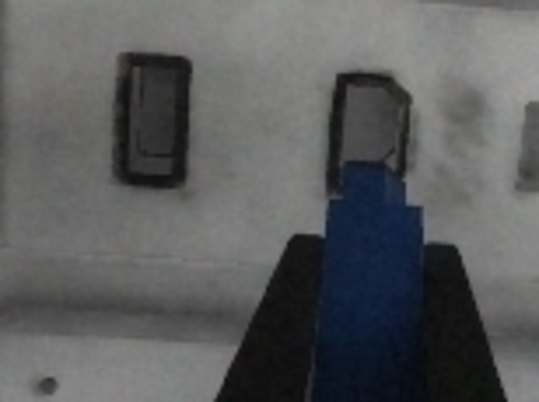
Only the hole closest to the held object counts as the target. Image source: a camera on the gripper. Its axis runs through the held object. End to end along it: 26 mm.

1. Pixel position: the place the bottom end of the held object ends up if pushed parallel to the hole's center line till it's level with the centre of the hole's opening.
[371, 122]
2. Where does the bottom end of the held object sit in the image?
[371, 212]
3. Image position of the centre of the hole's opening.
[370, 137]
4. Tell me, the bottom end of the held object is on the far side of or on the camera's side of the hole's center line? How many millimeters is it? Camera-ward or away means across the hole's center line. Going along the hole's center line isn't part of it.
2.8 mm to the camera's side
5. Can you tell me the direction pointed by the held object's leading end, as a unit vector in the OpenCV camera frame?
[-0.03, -0.47, 0.88]
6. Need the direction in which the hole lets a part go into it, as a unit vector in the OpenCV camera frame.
[-0.07, -0.22, 0.97]
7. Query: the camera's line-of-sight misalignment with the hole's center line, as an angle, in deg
20.4
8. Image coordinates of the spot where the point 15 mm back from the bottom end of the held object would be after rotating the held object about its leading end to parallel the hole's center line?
[371, 262]
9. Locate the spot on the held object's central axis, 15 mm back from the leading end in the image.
[367, 289]
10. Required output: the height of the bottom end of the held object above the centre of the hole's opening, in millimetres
37.0
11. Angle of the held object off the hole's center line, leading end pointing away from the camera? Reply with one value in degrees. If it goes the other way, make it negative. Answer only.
-15.5
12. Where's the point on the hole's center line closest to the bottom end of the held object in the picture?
[370, 231]
